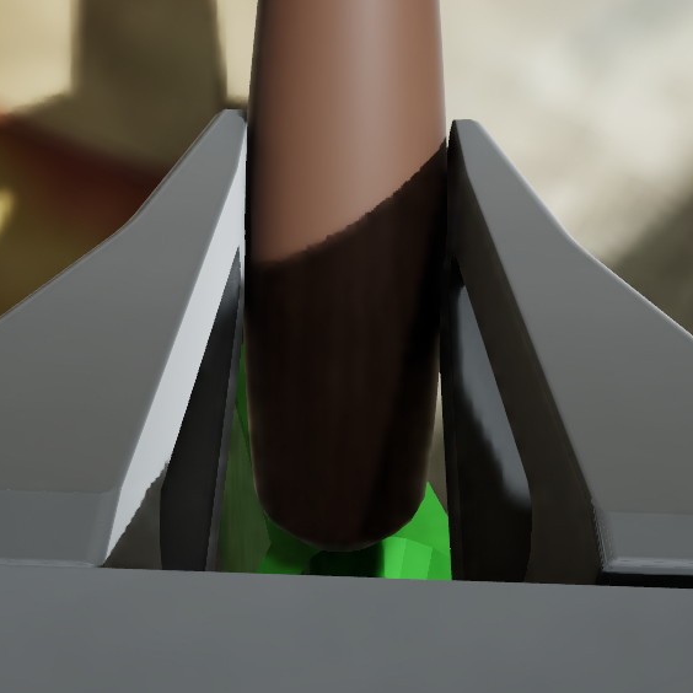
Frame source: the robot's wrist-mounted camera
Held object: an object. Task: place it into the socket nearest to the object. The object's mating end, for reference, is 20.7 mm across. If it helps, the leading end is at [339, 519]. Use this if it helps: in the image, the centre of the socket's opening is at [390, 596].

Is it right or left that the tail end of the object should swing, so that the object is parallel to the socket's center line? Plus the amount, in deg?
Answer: right, 5.9°

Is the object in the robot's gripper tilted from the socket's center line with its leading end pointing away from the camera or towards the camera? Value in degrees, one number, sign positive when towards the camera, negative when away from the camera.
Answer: 0.6

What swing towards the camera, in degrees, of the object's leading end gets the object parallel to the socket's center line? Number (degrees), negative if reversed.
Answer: -0.6

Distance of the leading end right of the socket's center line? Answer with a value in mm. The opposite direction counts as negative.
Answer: -7.4

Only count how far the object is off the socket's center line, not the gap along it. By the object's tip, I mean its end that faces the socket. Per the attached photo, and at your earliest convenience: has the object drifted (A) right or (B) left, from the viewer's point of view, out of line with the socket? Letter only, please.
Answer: B

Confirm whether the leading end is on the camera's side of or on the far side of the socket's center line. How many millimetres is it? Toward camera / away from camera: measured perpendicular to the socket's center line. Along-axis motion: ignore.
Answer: far side, 3.4 mm

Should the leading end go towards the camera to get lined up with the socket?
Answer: yes

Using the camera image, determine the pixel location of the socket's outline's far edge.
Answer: [398, 536]

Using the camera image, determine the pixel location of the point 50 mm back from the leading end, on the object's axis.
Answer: [347, 127]

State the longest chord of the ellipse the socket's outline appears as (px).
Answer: 186 px

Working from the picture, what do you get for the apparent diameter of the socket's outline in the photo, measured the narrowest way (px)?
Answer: 125 px

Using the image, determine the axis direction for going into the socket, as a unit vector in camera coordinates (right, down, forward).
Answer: [-0.12, 0.86, 0.49]

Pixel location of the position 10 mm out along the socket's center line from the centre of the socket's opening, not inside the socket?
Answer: [402, 530]

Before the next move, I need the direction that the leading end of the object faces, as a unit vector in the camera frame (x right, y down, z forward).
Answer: [-0.02, 0.88, 0.47]

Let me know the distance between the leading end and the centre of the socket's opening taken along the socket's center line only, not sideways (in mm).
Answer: 7.2 mm

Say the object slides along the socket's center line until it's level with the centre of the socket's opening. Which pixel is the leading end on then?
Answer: [332, 566]
